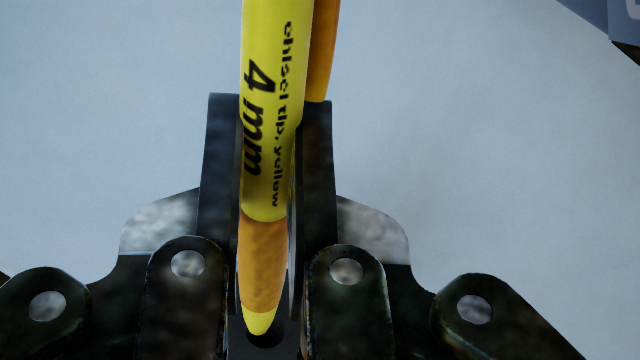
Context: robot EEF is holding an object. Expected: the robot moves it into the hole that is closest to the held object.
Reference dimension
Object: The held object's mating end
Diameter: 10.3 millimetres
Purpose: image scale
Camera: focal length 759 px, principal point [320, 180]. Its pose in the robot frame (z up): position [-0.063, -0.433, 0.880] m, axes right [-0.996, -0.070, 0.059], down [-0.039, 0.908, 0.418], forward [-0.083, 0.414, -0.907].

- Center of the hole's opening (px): [265, 330]
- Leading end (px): [257, 327]
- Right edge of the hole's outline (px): [286, 330]
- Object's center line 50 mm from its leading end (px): [265, 202]
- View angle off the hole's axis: 30°
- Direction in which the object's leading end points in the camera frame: [-0.09, 0.67, 0.74]
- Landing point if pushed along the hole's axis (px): [257, 344]
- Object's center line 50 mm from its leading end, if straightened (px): [264, 204]
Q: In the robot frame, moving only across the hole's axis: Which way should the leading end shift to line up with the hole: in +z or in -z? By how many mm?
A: -z, 4.1 mm
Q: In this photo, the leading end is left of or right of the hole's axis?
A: Left
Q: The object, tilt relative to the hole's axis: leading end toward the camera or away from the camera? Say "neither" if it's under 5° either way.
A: neither
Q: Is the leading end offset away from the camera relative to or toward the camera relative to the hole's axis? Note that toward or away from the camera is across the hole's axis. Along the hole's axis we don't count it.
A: Toward
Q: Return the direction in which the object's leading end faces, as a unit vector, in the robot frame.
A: [0.00, 0.92, -0.40]
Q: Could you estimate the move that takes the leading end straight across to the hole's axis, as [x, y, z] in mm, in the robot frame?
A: [-2.1, -1.8, -4.1]
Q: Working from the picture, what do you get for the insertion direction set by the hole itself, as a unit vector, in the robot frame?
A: [0.00, 0.91, -0.41]
